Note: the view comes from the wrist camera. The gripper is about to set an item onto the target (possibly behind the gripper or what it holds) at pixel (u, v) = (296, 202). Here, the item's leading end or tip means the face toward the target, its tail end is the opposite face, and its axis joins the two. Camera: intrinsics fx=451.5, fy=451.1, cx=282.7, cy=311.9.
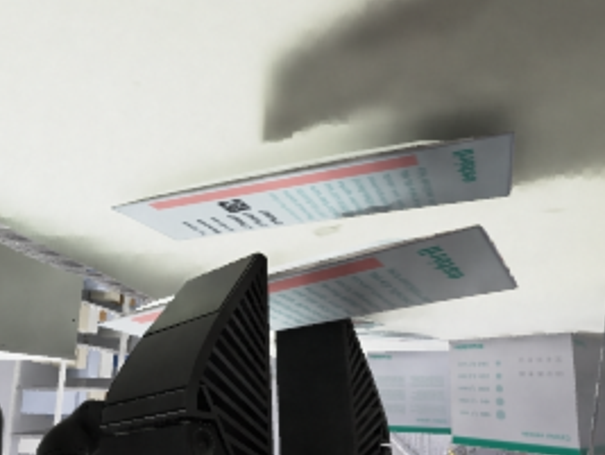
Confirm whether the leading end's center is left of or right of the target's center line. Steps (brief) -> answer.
Leading end at [274, 284], target at [296, 202]
Gap along the axis ≈ 28.4 mm
Pushed straight on, it lands at [278, 194]
Its miss has a component of 18.5 px left
Scale that way ≈ 3.17 px/mm
Offset = 18.5 / 3.17 = 5.8 mm
Answer: left

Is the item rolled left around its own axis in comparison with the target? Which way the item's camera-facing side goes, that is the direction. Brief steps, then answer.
Across its leading end, its midline runs from [177, 308] to [414, 249]
Matched to the target, that would run from [159, 300] to [423, 262]
So it's rolled about 11° left
Answer: yes

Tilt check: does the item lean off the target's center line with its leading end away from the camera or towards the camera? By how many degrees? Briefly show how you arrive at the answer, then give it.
If it were straight, the item would be seen about 77° from end-on
It's seen about 68° from end-on
Its tail end leans 77 - 68 = 9° towards the camera, so its leading end points away from the camera
Answer: 9 deg away

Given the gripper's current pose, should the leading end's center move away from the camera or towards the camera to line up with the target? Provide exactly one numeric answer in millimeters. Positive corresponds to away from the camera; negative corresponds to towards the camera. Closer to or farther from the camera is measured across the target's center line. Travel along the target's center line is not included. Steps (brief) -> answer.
Leading end at [274, 284], target at [296, 202]
Gap along the axis ≈ 28.4 mm
Pushed straight on, it lands at [278, 194]
Its miss has a component of 7.0 px towards the camera
Scale that way ≈ 1.33 px/mm
Offset = 7.0 / 1.33 = 5.3 mm
Answer: 5.3

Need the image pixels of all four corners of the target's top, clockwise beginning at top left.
[106, 207], [517, 130], [512, 196], [176, 241]

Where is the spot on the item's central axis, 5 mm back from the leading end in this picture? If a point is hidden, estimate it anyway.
[274, 299]

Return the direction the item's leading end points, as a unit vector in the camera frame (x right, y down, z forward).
[0.03, -0.95, 0.32]
